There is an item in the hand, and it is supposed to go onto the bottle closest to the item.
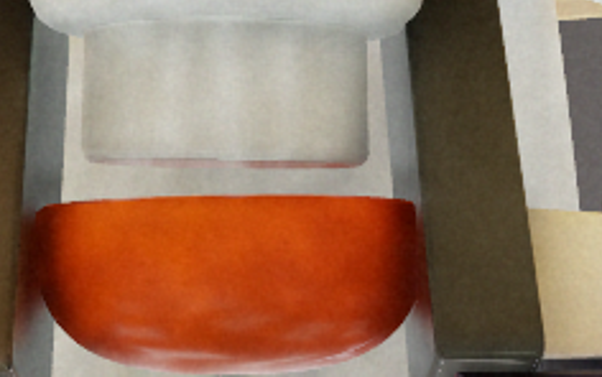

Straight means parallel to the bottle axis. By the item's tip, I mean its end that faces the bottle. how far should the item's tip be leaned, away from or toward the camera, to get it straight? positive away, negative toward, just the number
-3°
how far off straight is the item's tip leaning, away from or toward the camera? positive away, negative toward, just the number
+3°
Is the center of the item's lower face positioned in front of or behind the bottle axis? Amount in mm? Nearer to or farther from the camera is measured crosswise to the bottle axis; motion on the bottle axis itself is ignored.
Hard to tell from this view: somewhere between 8.0 mm in front and 17.0 mm behind. I'd look again from closer, or from another side.
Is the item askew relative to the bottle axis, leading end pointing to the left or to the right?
left
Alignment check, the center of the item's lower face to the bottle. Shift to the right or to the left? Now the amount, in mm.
0.2 mm left
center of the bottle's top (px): [224, 164]
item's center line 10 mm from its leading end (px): [230, 342]
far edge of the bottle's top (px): [224, 169]
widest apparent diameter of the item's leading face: 388 px
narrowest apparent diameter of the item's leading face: 23 px
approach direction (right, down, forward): [0.02, -0.97, 0.23]
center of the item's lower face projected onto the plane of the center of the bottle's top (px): [227, 165]
